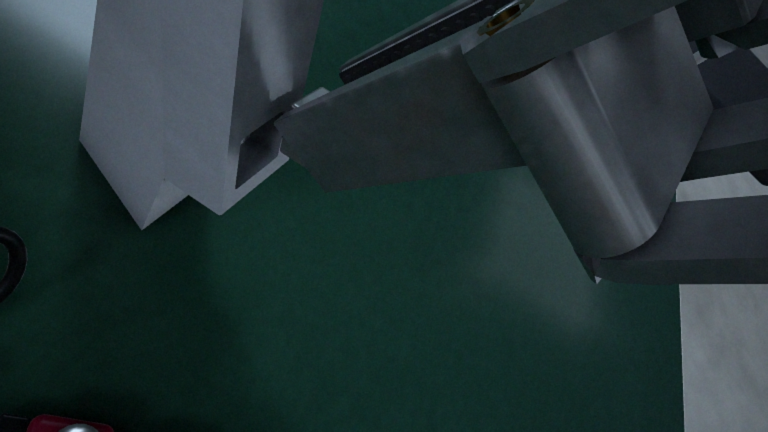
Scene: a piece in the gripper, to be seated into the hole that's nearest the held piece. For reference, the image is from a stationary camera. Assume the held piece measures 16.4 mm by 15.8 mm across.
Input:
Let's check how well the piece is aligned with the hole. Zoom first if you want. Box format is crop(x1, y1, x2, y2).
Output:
crop(200, 0, 500, 300)
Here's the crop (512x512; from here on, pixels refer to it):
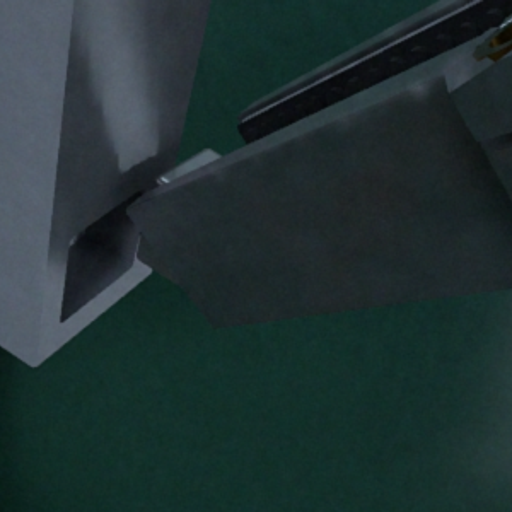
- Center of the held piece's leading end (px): [173, 199]
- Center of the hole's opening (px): [104, 254]
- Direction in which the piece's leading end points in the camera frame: [-0.83, -0.53, 0.16]
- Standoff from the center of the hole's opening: 4.0 mm
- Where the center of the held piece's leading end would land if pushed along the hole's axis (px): [152, 187]

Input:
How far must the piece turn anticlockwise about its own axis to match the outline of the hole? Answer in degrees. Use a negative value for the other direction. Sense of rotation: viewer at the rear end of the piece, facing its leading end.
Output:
5

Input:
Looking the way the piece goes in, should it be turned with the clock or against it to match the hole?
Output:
Against it

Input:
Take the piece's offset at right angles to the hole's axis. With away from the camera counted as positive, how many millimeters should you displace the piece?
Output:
-2.2 mm

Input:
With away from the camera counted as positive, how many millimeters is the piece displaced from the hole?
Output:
2.2 mm
